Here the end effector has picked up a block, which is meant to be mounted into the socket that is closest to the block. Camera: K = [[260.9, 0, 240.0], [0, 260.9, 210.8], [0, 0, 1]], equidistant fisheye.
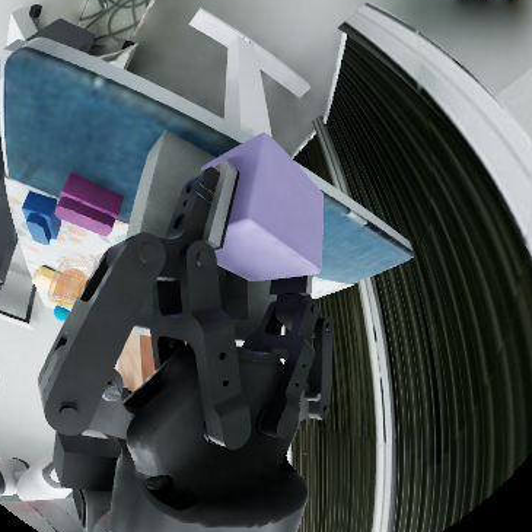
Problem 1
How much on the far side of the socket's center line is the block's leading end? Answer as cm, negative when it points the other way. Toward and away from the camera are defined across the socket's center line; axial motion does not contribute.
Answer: 0.86
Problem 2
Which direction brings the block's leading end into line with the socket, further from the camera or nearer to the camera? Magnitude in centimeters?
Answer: Nearer, 0.86 cm
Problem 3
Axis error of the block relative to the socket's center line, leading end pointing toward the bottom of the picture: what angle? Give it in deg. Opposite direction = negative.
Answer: -11
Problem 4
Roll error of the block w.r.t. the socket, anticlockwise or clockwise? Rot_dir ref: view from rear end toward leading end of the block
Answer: Clockwise
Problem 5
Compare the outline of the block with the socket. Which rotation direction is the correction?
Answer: Counterclockwise
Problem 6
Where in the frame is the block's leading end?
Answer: (226, 226)
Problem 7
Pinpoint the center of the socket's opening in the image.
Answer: (210, 273)
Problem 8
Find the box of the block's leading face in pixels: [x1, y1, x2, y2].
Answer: [174, 167, 262, 282]
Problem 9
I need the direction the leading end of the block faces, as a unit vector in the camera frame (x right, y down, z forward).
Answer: [-0.72, 0.25, 0.65]
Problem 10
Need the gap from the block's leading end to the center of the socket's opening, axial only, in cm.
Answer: 2.12 cm
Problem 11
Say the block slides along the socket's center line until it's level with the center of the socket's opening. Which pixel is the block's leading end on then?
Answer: (204, 240)
